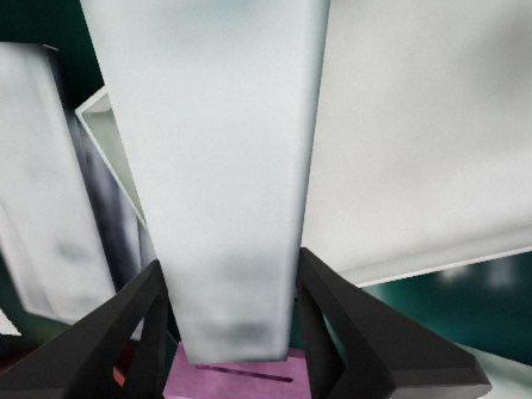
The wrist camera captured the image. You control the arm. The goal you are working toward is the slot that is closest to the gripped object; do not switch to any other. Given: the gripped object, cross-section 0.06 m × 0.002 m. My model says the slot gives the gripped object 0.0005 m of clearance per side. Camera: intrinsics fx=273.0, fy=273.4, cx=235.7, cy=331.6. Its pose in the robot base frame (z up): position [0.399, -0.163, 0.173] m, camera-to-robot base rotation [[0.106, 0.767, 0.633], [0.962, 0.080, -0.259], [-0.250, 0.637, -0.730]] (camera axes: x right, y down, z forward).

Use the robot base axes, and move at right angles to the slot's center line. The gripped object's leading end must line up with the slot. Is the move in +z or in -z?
+z
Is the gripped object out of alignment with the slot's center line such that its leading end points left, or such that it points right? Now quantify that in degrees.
right, 1°
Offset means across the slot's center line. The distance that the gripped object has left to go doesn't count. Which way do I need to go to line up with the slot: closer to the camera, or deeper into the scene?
Closer to the camera.
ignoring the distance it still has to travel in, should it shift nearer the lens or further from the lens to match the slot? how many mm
nearer the lens, 5 mm
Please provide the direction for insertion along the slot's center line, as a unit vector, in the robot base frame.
[0.94, -0.15, -0.30]
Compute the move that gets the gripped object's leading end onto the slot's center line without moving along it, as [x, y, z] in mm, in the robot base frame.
[1.9, 4.4, 3.8]
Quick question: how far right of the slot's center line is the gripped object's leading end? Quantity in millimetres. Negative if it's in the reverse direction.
-3
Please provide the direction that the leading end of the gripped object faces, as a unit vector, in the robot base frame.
[0.99, -0.07, -0.10]
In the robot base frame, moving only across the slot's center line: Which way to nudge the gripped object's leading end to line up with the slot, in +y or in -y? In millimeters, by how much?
+y, 4 mm
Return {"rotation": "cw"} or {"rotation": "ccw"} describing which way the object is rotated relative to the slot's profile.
{"rotation": "ccw"}
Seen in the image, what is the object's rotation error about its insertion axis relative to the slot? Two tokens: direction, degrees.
anticlockwise 10
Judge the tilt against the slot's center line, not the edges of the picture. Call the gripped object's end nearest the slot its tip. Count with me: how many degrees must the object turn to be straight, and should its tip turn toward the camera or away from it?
13 degrees, away from the camera.
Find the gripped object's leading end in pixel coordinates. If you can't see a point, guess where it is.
(237, 361)
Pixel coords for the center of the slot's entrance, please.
(243, 373)
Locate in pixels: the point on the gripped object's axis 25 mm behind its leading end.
(235, 333)
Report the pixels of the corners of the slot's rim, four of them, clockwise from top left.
(196, 363), (293, 378), (292, 383), (195, 368)
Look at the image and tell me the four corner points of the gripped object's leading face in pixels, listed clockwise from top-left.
(189, 361), (286, 358), (286, 361), (189, 363)
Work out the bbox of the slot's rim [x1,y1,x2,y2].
[195, 363, 293, 383]
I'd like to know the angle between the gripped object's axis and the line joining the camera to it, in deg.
38°
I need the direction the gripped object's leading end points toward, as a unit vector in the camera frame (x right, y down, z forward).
[0.06, 0.69, 0.72]
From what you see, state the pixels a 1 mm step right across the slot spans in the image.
1.6
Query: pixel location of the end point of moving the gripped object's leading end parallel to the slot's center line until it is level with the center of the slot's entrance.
(237, 365)
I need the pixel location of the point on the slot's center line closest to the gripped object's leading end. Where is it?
(243, 368)
